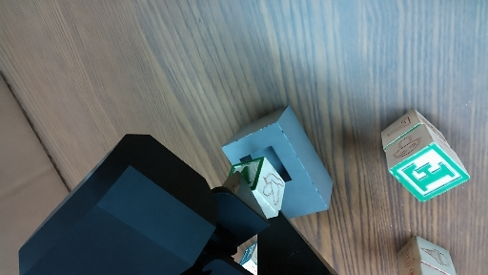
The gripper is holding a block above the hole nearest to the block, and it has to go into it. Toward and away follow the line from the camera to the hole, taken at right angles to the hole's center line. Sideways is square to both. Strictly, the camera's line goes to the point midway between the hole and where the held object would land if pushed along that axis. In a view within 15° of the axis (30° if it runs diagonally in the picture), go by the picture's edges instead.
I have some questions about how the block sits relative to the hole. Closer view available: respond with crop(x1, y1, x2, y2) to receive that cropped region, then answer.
crop(190, 80, 330, 220)
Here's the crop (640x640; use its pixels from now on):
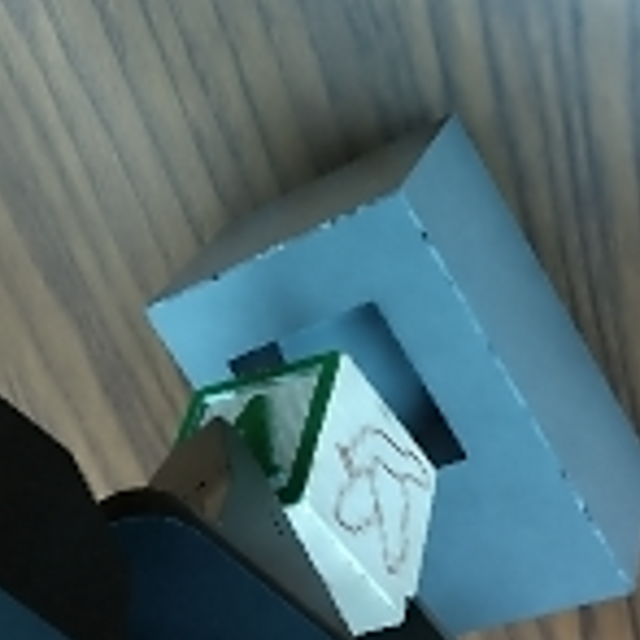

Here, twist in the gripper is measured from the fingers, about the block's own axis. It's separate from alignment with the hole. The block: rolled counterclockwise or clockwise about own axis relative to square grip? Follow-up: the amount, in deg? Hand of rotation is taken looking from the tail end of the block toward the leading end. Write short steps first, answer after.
Across its leading end, its midline runs from [243, 446] to [393, 409]
Square in the fingers, that would run from [253, 456] to [383, 398]
So it's rolled about 11° clockwise
=> Clockwise, 11 degrees

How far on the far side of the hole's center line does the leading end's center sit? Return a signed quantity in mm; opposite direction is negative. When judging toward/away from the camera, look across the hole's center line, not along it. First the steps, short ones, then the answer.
Leading end at [315, 428], hole at [344, 409]
Gap along the axis ≈ 22.4 mm
Pushed straight in, it lands at [355, 361]
Its miss has a component of 46.2 px closer to the camera
Scale that way ≈ 4.54 px/mm
Offset = 46.2 / 4.54 = 10.2 mm
=> -10.2

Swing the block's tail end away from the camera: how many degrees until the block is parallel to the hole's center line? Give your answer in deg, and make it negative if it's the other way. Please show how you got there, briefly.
If it were straight, the block would be seen about 38° from end-on
It's seen about 51° from end-on
Its tail end leans 51 - 38 = 13° farther from the camera, so its leading end points closer to the camera
=> -13

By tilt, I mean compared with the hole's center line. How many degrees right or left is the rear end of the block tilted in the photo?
12° right.

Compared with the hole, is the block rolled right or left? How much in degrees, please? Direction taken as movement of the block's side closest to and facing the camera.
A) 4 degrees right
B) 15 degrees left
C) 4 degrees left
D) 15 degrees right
A

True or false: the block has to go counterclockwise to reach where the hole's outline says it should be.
True.

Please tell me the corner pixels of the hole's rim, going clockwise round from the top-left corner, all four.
[225, 362], [373, 299], [468, 458], [317, 507]

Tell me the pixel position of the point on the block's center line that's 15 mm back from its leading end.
[295, 502]

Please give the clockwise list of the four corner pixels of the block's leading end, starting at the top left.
[192, 388], [344, 345], [439, 469], [290, 500]

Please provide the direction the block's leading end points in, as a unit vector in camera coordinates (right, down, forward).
[0.25, -0.66, 0.71]
